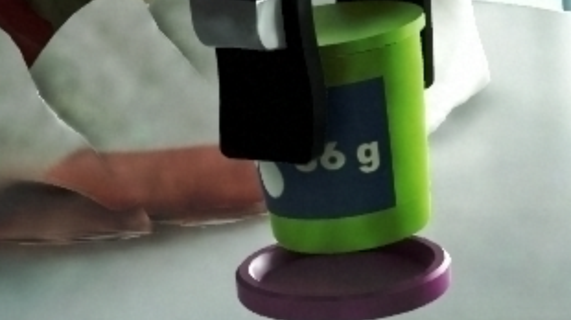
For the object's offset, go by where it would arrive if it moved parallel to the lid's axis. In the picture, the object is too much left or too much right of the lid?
Too much right
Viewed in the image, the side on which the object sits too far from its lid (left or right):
Right
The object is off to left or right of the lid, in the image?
Right
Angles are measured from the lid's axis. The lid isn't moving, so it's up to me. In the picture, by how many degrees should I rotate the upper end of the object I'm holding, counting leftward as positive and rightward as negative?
-4°
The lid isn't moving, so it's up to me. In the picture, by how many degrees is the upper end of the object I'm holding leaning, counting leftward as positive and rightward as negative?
4°
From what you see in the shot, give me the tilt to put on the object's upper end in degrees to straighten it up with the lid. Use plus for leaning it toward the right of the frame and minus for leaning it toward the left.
4°
